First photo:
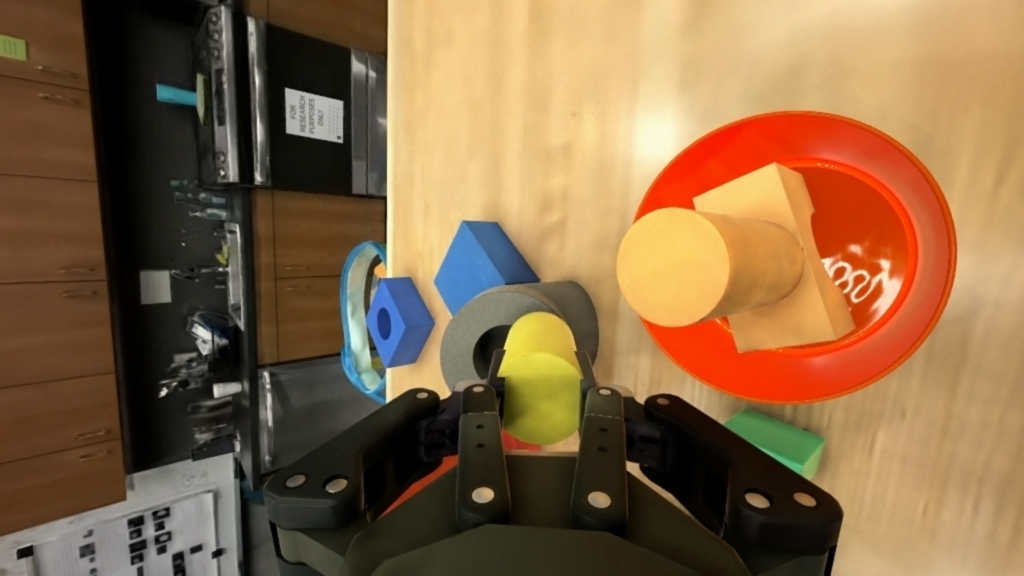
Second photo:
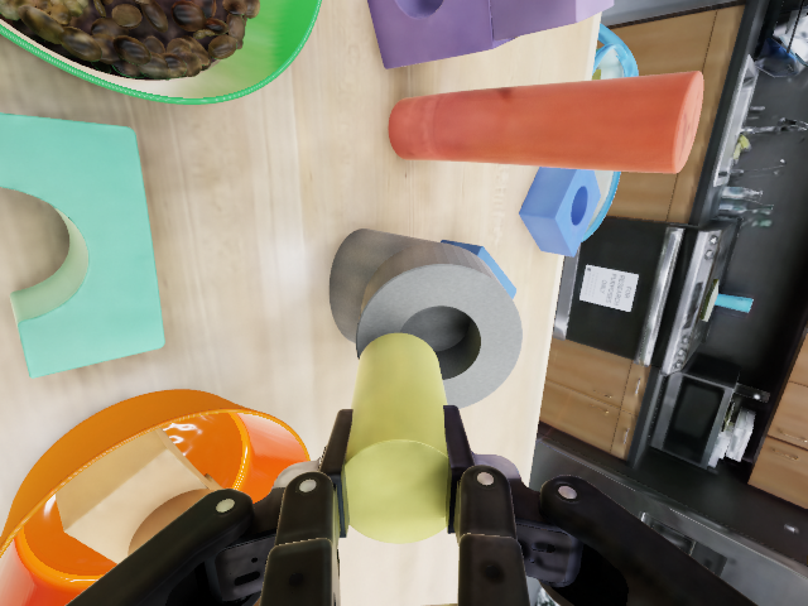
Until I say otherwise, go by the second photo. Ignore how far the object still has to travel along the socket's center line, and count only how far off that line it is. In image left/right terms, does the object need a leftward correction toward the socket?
No

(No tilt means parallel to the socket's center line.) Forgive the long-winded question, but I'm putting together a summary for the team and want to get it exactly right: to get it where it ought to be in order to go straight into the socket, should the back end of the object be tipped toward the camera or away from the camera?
Away

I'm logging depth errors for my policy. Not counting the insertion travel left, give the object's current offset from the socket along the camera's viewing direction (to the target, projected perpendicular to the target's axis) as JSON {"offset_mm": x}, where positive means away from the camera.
{"offset_mm": 8.3}
